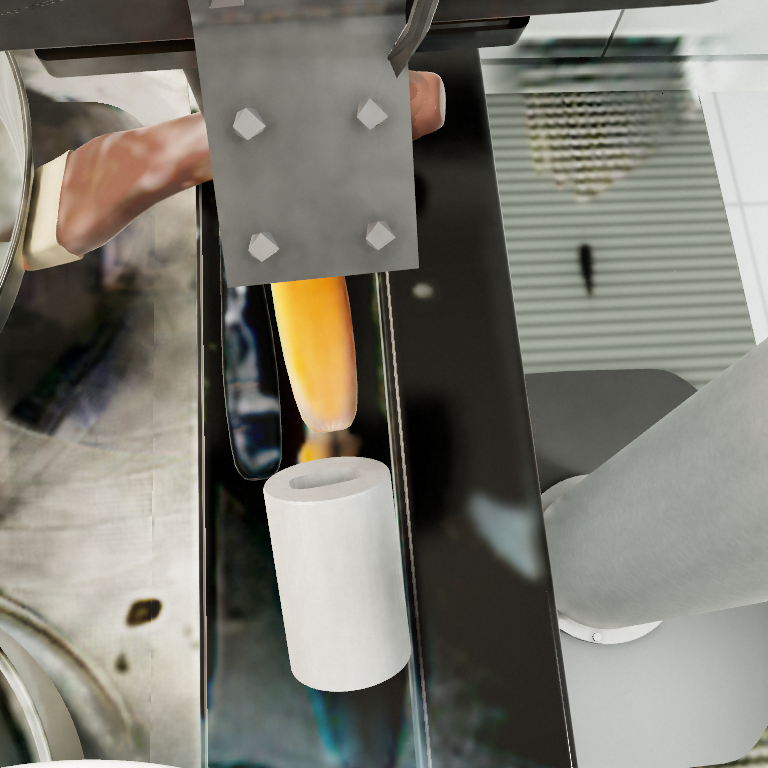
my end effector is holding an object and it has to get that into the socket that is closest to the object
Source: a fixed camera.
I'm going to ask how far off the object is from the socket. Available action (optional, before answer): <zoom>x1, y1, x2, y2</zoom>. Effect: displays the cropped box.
<zoom>220, 270, 510, 560</zoom>
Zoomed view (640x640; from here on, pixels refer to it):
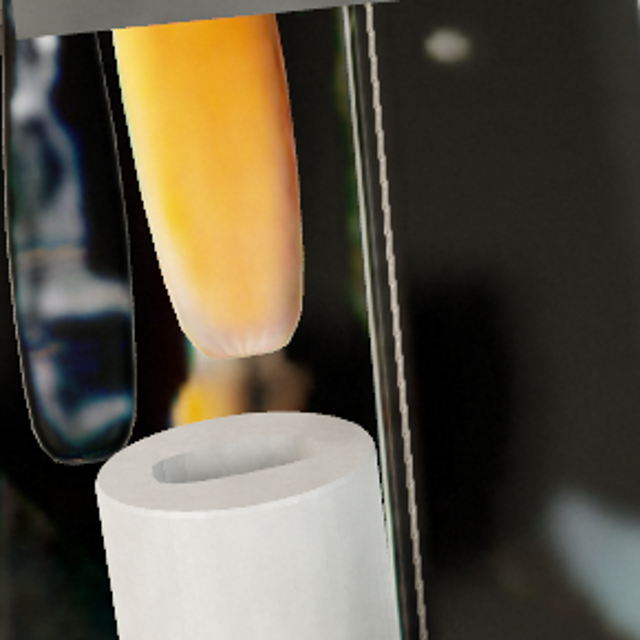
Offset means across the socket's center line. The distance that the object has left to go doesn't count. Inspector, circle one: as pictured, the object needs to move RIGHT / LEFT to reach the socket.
Left
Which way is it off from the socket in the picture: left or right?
Right
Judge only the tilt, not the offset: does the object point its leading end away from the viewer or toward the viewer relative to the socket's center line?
Toward
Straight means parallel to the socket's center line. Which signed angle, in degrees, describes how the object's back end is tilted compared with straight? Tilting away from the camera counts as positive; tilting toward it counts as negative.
+13°
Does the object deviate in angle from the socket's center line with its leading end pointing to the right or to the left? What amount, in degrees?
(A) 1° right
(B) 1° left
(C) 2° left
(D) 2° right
D
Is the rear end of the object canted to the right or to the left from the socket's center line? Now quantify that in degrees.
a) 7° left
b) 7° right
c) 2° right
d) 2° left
d
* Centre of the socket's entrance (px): (235, 458)
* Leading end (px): (248, 355)
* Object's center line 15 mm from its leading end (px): (223, 214)
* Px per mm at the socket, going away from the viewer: 3.1
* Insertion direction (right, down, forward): [0.11, 0.96, 0.24]
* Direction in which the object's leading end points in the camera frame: [0.17, 0.99, 0.01]
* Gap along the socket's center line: 10.9 mm
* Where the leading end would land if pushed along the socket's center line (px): (261, 452)
